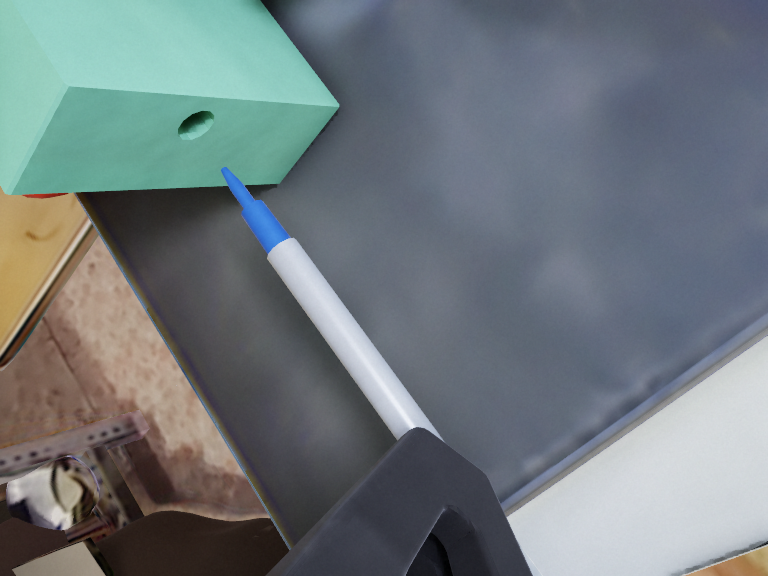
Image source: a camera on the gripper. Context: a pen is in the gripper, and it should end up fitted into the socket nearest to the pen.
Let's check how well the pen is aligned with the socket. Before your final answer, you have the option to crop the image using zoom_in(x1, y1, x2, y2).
zoom_in(100, 70, 340, 310)
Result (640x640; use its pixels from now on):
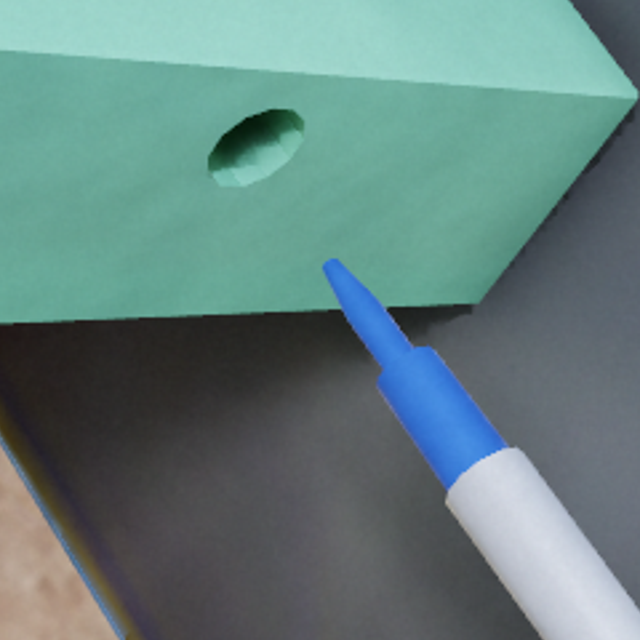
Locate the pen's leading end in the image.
[329, 264]
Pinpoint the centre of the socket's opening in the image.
[256, 148]
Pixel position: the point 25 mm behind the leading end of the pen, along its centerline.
[548, 564]
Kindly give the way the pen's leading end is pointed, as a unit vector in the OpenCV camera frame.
[-0.58, -0.77, 0.25]
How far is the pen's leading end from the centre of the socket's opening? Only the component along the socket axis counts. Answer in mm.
11 mm
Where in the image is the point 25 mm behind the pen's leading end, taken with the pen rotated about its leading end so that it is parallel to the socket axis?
[538, 568]
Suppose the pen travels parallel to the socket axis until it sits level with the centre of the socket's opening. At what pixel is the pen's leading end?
[246, 142]
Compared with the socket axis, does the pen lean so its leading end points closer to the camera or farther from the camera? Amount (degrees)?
Closer, 1°
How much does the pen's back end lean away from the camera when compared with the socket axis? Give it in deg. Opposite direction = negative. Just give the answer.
1
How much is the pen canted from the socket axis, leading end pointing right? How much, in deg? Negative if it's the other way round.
-1
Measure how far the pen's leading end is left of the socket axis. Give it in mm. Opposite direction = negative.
0
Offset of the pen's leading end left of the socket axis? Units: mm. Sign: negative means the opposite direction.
0
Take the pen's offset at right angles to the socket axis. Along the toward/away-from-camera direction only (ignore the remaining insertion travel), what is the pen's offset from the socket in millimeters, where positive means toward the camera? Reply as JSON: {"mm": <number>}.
{"mm": 1}
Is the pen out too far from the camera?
No
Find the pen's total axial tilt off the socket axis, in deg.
2°
